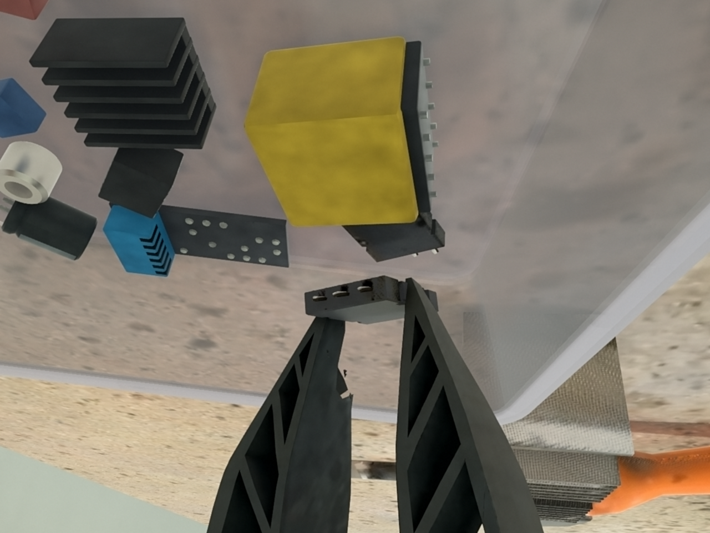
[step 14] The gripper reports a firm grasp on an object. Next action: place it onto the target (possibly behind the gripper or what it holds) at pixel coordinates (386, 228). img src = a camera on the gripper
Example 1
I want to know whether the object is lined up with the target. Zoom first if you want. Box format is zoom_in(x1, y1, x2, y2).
zoom_in(250, 130, 480, 360)
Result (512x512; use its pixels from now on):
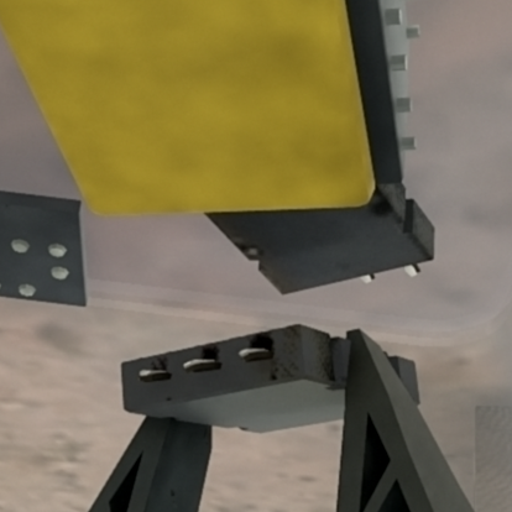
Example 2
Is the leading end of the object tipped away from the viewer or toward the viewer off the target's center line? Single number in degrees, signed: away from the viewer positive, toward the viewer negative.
-18
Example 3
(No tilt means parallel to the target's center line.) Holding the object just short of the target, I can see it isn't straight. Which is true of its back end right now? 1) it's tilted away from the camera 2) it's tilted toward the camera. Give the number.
1
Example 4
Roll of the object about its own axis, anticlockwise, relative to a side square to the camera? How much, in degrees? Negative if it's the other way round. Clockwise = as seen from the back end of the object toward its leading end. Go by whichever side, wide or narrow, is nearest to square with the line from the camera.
28
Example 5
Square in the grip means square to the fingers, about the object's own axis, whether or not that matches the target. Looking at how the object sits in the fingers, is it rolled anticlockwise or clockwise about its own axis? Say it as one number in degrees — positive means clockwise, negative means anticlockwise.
0
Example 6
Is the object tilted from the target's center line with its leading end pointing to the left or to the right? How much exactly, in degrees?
left, 11°
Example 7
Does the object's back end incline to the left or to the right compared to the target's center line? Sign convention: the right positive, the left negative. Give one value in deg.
11
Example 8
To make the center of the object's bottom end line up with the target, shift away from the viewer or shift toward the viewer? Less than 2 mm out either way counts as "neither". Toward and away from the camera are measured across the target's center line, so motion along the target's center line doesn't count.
neither
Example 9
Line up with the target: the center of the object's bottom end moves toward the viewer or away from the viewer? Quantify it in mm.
away, 0.6 mm
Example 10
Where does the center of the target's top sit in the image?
(303, 219)
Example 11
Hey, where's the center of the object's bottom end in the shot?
(274, 360)
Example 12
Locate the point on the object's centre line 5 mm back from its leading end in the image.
(279, 409)
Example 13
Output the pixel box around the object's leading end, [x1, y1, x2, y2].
[120, 322, 414, 390]
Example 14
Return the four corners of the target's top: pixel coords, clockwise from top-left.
(162, 173), (329, 122), (435, 261), (281, 297)
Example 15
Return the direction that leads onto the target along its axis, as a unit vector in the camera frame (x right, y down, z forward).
[0.10, -0.84, 0.53]
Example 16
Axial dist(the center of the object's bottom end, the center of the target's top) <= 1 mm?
no
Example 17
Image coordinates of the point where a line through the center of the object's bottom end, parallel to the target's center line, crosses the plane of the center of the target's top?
(289, 214)
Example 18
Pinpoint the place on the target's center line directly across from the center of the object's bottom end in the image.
(290, 364)
